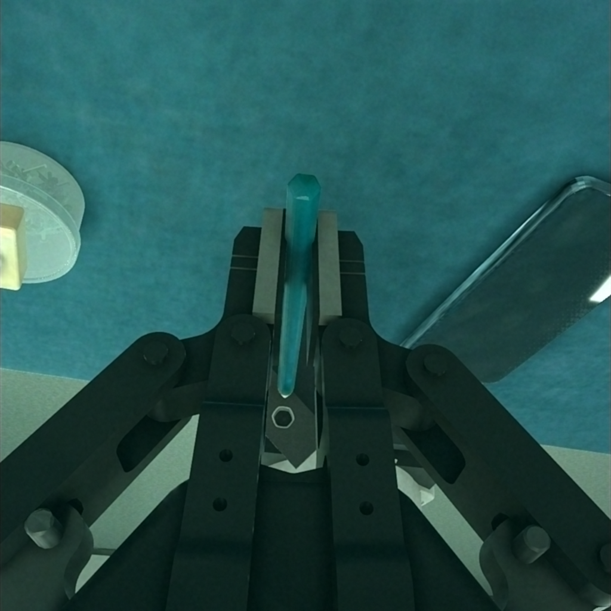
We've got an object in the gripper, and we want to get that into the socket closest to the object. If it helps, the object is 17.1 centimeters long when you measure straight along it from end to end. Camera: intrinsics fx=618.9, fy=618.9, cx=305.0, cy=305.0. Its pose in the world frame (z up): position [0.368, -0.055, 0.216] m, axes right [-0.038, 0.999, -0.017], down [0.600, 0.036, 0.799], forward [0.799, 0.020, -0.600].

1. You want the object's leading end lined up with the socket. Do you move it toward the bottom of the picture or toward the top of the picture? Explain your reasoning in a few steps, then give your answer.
Leading end at (284, 397), socket at (283, 417)
Gap along the axis ≈ 2.8 mm
Pushed straight in, it lands at (284, 397)
Its miss has a component of 19.2 px toward the top of the picture
Scale that way ≈ 2.15 px/mm
Offset = 19.2 / 2.15 = 8.9 mm
So: Down

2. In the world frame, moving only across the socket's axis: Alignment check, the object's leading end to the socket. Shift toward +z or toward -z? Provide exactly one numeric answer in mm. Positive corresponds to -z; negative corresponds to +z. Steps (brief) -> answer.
Move to the right ≈ -0.7 mm, along [-0.01, 1.00, -0.03]
Move toward the bottom of the picture ≈ 9.0 mm, along [0.41, 0.03, 0.91]
z: -0.7 × -0.03 + 9.0 × 0.91 = 8.2 mm
So: -8.2

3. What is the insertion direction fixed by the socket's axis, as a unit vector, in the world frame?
[0.91, 0.00, -0.41]

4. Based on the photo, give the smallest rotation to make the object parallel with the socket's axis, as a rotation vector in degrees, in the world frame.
[0, 12, 1]

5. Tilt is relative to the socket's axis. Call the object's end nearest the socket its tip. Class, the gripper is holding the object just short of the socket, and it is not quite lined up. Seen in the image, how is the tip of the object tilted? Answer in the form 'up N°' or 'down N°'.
down 11°

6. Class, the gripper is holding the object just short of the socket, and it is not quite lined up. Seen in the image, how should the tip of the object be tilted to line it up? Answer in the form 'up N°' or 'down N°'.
up 11°

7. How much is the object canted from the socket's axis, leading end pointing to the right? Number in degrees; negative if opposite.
-1

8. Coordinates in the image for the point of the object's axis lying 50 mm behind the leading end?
(288, 363)

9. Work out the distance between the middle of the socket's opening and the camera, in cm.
29.6 cm

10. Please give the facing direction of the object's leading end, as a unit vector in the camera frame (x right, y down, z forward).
[-0.06, 0.41, 0.91]

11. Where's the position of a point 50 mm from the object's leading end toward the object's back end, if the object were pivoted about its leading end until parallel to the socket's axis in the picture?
(284, 388)
